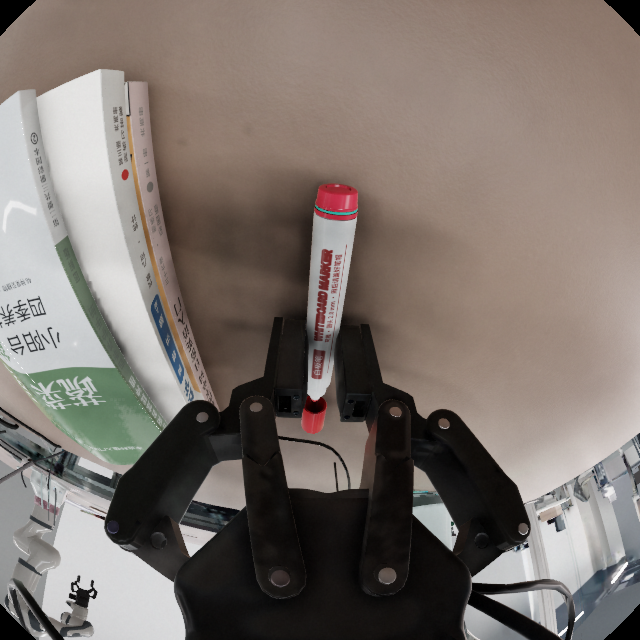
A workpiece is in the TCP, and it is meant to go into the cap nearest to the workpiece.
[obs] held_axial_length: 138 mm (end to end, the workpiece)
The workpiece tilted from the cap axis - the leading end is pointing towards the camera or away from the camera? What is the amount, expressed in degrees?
1° away
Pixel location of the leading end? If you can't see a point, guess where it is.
x=314, y=400
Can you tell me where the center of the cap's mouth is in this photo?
x=314, y=404
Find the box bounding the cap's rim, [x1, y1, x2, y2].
[304, 396, 324, 412]
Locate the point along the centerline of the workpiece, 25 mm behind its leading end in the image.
x=317, y=378
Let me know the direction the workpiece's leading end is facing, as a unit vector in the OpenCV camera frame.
[-0.08, 0.74, 0.67]
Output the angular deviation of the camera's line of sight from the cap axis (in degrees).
33
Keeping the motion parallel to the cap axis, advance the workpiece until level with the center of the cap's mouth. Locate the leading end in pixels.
x=314, y=404
